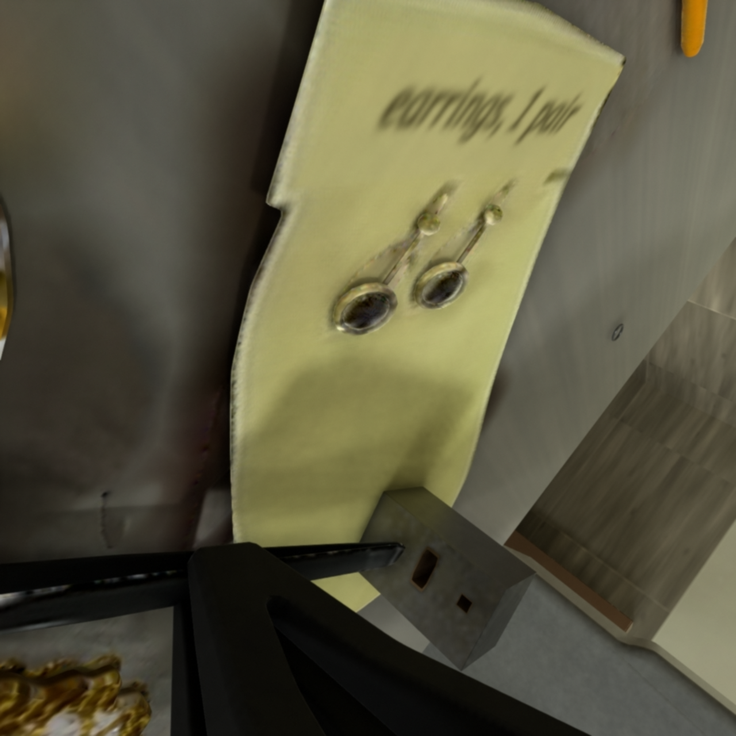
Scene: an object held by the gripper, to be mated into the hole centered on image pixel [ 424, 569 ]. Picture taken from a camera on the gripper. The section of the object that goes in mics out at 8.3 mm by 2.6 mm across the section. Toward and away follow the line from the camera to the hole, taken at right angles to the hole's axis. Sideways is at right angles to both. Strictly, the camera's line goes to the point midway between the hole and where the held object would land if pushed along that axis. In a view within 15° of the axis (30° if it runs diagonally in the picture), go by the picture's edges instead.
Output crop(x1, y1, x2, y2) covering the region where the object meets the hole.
crop(320, 480, 460, 620)
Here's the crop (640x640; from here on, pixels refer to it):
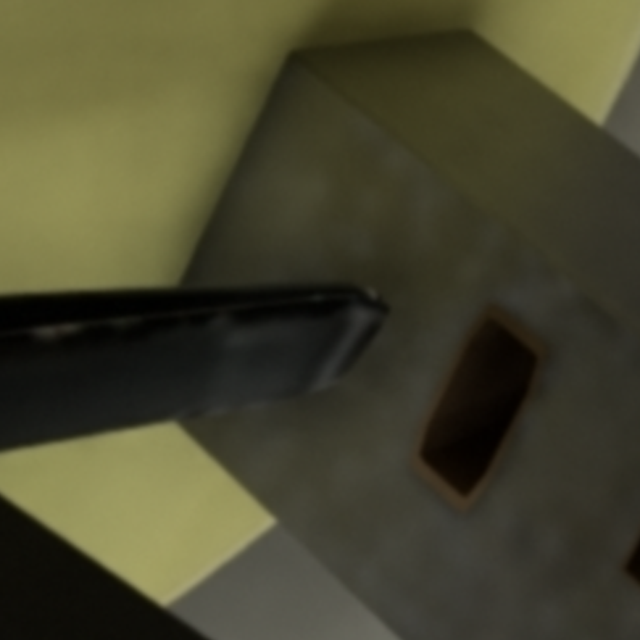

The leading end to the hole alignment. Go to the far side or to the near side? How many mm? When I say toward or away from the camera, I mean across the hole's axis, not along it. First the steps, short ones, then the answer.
Leading end at [356, 336], hole at [477, 407]
Gap along the axis ≈ 5.4 mm
Pushed straight in, it lands at [405, 320]
Its miss has a component of 40.2 px to the far side
Scale that way ≈ 13.6 px/mm
Offset = 40.2 / 13.6 = 3.0 mm
Answer: Near side, 3.0 mm

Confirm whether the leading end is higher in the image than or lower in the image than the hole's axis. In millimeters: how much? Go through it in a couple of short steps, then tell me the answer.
Leading end at [356, 336], hole at [477, 407]
Gap along the axis ≈ 5.4 mm
Pushed straight in, it lands at [405, 320]
Its miss has a component of 105.2 px toward the top of the picture
Scale that way ≈ 17.57 px/mm
Offset = 105.2 / 17.57 = 6.0 mm
Answer: Higher, 6.0 mm

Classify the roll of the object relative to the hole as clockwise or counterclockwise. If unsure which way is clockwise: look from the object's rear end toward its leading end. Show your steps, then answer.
Across its leading end, its midline runs from [346, 323] to [366, 349]
Matched to the hole, that would run from [345, 325] to [367, 347]
So it's rolled about 8° clockwise
Answer: Clockwise

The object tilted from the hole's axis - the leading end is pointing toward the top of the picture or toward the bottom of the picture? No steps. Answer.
Down
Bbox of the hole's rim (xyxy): [419, 320, 537, 494]
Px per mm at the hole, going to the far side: 13.8
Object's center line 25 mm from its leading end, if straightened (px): [83, 423]
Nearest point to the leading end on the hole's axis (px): [428, 425]
